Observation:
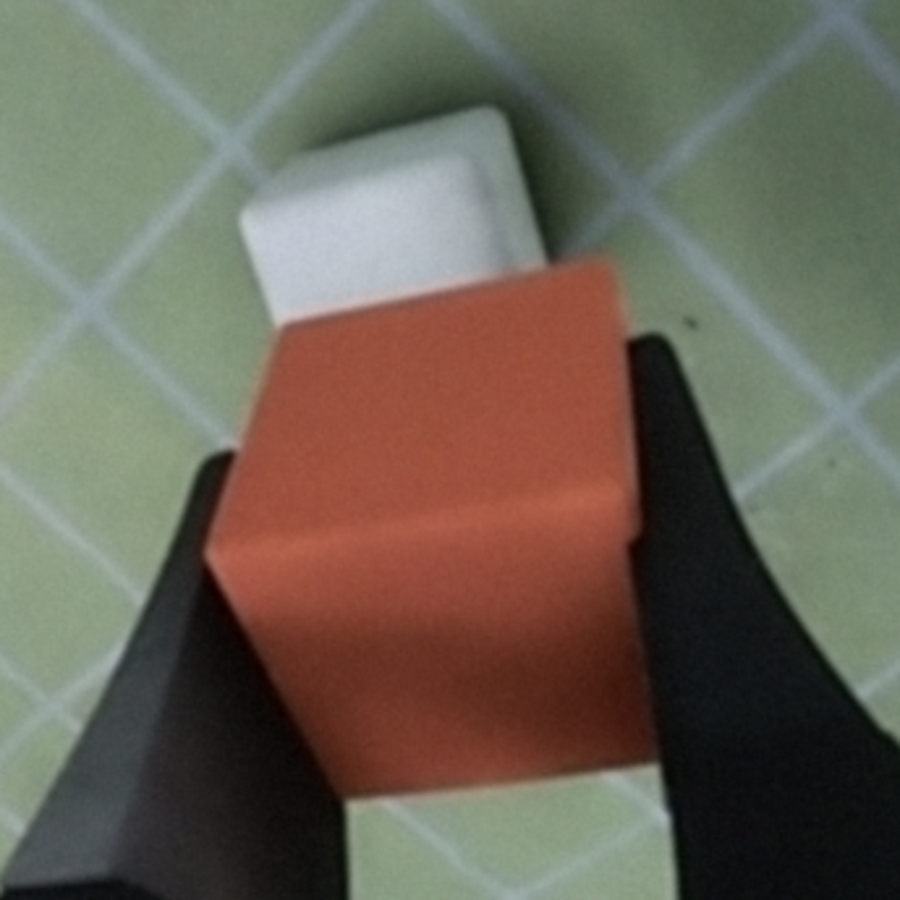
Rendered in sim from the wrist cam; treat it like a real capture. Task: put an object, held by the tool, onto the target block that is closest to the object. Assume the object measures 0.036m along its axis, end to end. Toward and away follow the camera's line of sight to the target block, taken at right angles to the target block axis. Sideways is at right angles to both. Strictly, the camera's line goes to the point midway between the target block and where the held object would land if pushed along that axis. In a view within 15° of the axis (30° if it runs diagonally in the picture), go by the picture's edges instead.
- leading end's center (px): (485, 421)
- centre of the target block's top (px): (386, 296)
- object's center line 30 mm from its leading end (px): (470, 623)
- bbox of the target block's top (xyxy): [234, 153, 538, 424]
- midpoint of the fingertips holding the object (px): (469, 467)
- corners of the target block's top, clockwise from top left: (234, 213), (473, 153), (538, 379), (309, 424)
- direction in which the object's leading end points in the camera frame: [0.05, -0.50, 0.86]
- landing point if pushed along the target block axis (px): (513, 320)
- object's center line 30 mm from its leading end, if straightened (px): (441, 578)
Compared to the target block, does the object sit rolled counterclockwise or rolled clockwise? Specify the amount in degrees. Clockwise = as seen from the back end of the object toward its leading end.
clockwise, 2 degrees
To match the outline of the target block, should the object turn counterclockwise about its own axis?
yes
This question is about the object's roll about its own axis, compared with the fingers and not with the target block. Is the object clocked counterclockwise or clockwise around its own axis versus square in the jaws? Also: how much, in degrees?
clockwise, 6 degrees
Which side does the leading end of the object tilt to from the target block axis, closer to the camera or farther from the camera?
closer
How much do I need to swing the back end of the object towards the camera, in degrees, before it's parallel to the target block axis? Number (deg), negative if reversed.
7
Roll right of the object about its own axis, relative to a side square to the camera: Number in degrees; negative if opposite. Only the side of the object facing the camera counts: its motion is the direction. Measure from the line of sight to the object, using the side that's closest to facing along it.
-18
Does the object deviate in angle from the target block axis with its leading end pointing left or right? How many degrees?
left, 8 degrees
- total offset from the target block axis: 16.7 mm
